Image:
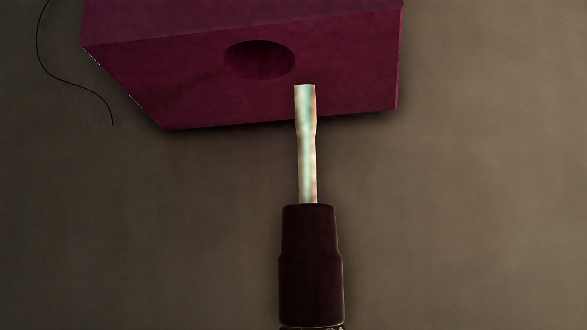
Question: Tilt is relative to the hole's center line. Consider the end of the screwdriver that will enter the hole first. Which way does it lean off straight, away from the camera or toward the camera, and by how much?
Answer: Toward the camera, 10°
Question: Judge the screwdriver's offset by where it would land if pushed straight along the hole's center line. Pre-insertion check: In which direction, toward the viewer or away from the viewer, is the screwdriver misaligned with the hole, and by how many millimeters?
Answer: Toward the viewer, 5.5 mm
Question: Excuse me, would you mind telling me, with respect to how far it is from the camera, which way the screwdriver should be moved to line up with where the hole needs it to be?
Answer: Farther from the camera
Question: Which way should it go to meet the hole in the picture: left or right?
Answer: Left
